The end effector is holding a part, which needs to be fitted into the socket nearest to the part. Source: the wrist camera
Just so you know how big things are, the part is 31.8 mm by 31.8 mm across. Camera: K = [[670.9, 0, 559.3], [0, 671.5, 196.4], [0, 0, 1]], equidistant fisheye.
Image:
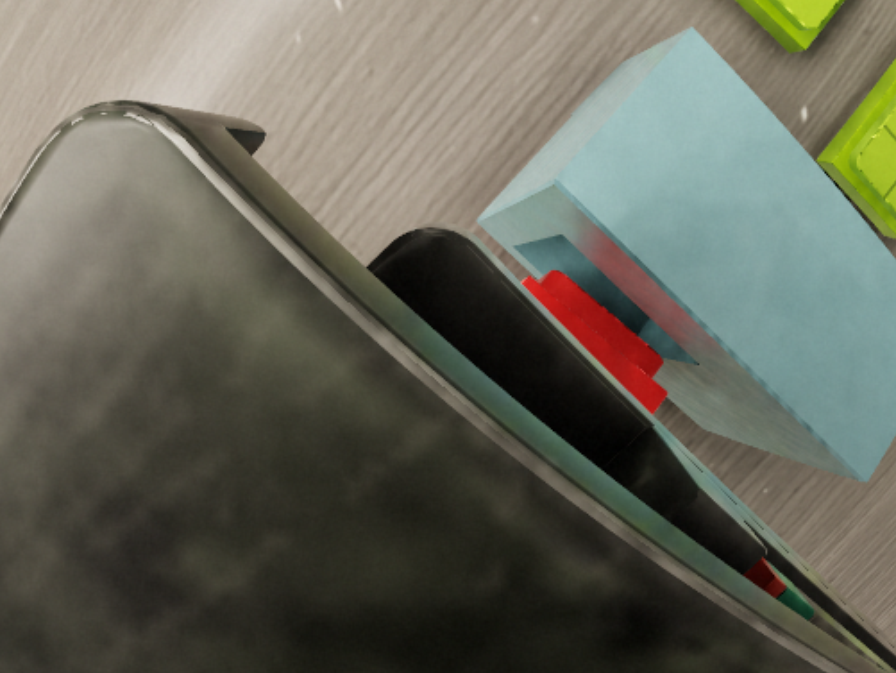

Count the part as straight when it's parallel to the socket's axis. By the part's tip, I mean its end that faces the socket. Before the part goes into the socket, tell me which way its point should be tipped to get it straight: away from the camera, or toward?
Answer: Toward

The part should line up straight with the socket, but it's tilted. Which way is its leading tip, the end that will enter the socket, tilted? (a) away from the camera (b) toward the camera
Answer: a

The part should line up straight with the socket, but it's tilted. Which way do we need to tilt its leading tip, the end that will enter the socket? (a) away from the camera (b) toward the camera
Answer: b

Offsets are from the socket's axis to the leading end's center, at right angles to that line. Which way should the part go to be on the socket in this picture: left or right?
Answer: left

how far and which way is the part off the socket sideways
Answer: 2 mm right

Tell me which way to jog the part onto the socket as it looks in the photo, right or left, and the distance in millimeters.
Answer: Left, 2 millimeters
